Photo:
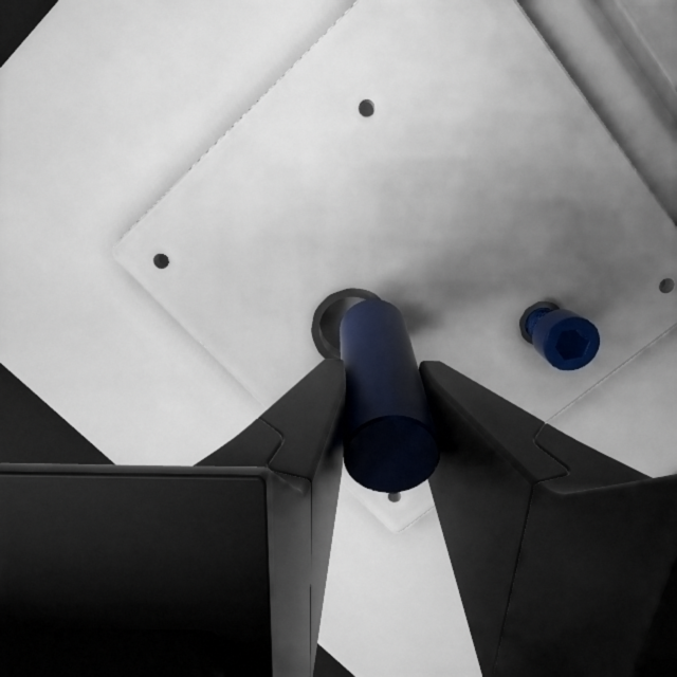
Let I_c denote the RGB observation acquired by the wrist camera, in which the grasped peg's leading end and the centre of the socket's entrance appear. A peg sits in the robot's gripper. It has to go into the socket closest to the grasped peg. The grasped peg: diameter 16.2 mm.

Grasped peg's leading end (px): (372, 329)
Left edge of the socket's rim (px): (319, 334)
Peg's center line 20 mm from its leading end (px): (378, 369)
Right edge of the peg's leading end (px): (405, 323)
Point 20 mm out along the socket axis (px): (354, 353)
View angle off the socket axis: 15°
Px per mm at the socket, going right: 3.9
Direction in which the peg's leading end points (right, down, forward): [-0.01, -0.45, 0.89]
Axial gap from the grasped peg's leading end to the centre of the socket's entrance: 7.1 mm
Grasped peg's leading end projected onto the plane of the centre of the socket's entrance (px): (371, 321)
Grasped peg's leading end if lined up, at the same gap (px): (352, 337)

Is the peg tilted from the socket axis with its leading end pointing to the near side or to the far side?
Near side

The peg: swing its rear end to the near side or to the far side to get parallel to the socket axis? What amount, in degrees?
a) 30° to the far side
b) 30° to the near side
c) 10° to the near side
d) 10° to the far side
c

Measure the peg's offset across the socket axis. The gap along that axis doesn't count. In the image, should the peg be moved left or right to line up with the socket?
Left

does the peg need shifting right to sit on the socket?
no

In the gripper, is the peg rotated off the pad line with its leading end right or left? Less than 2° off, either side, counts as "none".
none

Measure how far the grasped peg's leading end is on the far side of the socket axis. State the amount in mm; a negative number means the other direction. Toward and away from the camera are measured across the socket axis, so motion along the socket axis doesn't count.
-1.2

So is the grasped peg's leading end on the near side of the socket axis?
Yes
